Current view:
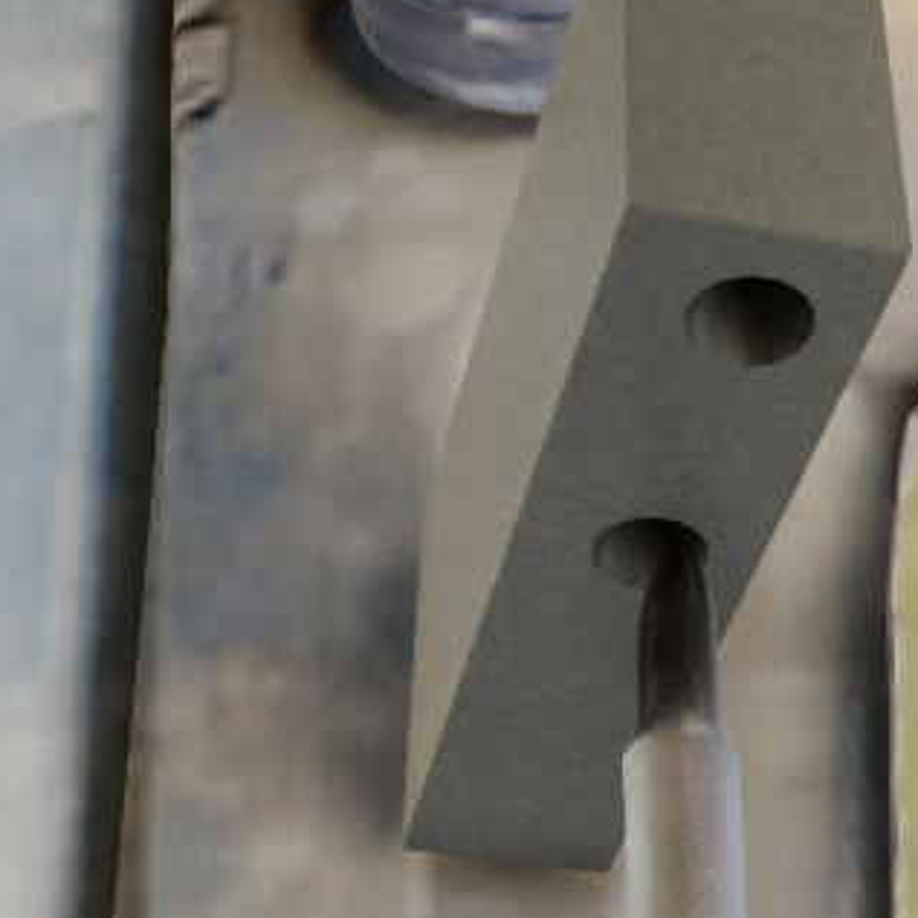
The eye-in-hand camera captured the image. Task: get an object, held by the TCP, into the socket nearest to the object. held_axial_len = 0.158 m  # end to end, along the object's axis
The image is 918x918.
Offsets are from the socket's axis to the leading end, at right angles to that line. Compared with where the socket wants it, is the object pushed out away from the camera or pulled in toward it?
Pulled in
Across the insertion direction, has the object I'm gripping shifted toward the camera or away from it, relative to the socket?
It has shifted toward the camera.
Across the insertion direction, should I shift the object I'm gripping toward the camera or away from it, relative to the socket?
I should shift it away from the camera.
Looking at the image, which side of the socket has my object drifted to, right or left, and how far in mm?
Right, 3 mm
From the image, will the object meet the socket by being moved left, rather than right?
Yes
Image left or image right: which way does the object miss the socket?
Image right
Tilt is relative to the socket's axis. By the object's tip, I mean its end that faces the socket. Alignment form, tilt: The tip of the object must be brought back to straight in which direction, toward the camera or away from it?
The tip must be brought back 3.5° toward the camera.
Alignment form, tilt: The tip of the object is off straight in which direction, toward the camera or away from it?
The tip is off straight by 3.5° away from the camera.
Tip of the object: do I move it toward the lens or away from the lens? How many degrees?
Toward the lens, 3.5°
